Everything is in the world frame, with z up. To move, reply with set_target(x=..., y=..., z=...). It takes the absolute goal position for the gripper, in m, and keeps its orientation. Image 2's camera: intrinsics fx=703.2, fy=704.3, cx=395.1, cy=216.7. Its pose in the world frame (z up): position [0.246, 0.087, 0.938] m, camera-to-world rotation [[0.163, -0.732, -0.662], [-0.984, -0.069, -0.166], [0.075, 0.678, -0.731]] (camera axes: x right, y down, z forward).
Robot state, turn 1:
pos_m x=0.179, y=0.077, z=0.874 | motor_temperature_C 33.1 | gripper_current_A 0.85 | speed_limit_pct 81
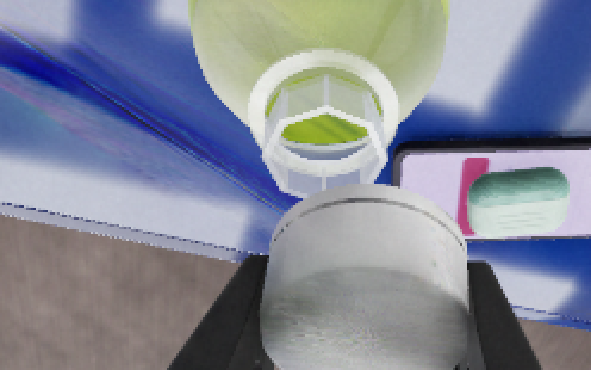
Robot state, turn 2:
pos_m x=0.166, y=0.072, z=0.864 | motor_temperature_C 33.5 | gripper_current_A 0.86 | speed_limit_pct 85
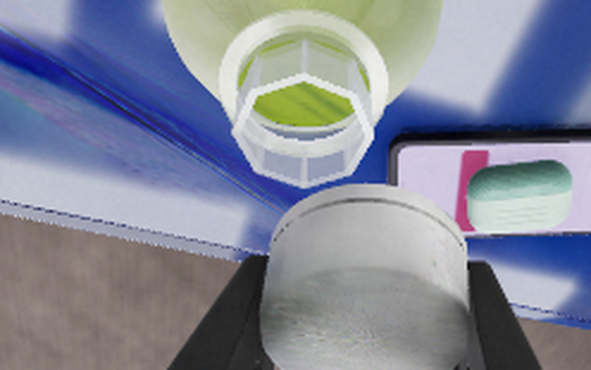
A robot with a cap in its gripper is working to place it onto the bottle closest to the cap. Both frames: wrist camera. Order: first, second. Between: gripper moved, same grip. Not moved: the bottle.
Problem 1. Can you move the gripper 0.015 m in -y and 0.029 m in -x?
set_target(x=0.137, y=0.057, z=0.864)
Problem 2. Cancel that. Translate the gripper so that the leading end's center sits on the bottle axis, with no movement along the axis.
set_target(x=0.171, y=0.083, z=0.864)
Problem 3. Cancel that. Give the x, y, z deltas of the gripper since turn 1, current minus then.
x=-0.013, y=-0.005, z=-0.010
